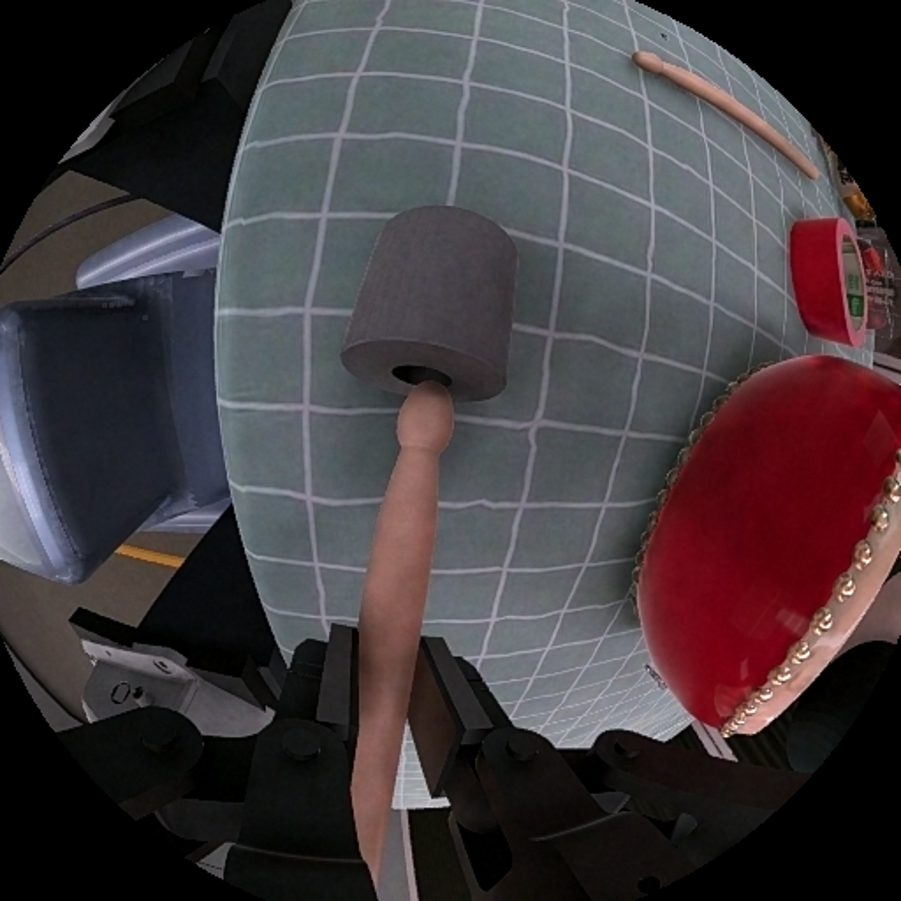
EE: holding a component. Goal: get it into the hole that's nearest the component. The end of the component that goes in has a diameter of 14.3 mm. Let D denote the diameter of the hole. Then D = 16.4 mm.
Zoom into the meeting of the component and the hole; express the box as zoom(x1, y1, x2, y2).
zoom(320, 320, 560, 560)
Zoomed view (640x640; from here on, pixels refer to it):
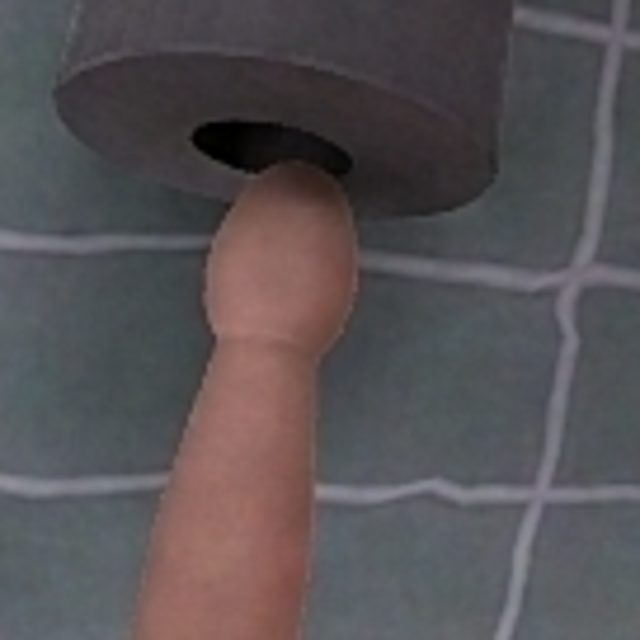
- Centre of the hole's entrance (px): (271,152)
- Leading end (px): (303,170)
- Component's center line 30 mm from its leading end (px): (244,469)
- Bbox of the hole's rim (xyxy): [190, 119, 353, 180]
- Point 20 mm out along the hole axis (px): (235,349)
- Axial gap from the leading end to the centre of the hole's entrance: 1 mm
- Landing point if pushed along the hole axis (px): (305,158)

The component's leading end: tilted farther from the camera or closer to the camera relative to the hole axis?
Farther

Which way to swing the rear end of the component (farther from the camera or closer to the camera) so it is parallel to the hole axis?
Farther
